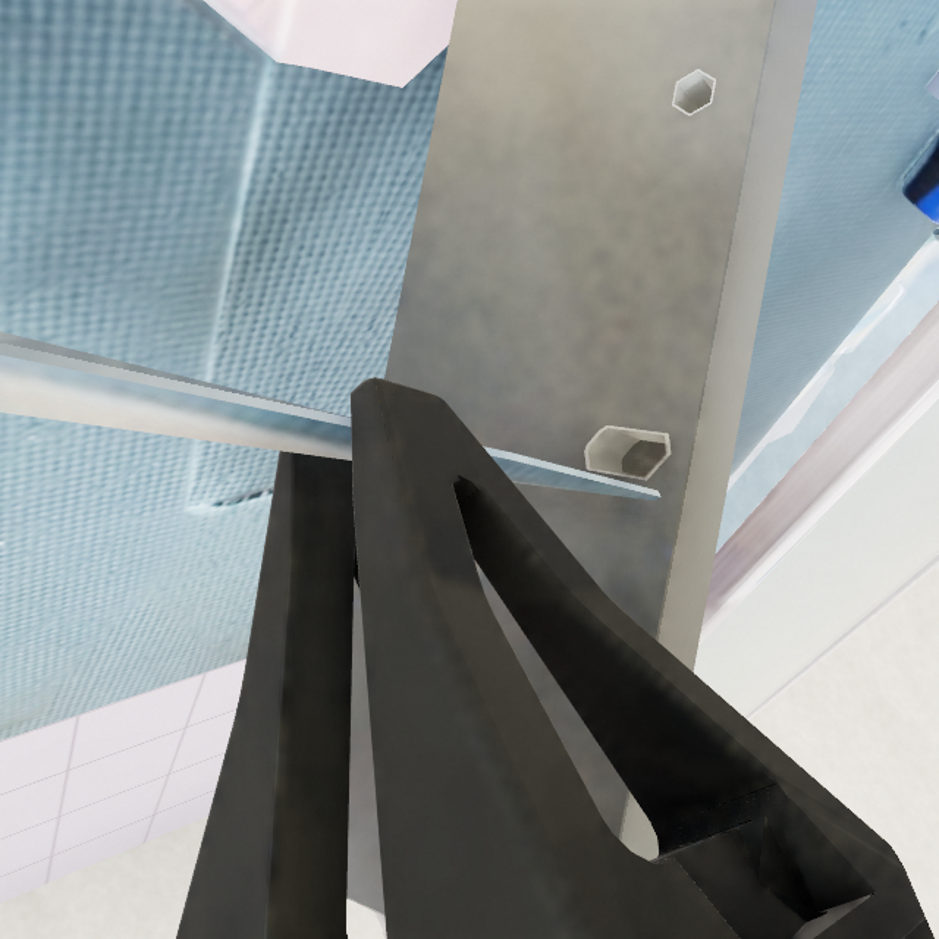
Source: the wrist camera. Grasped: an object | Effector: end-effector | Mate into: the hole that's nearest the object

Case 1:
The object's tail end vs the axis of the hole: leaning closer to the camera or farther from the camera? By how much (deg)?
3.8° farther
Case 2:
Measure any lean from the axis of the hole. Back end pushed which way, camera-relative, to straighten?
Toward the camera.
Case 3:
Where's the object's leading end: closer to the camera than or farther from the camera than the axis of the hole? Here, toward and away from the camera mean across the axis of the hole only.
Closer
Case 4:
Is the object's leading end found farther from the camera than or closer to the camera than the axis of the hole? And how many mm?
7.0 mm closer
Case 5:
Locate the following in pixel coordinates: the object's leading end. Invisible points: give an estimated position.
(638, 492)
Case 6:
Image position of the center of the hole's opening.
(626, 452)
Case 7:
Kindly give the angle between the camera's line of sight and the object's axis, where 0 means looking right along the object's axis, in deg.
27.1
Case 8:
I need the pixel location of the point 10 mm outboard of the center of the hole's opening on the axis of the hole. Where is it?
(604, 445)
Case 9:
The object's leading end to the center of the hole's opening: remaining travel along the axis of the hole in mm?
5.5 mm
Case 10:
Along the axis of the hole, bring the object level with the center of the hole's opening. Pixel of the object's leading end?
(649, 495)
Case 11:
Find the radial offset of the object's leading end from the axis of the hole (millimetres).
9.5
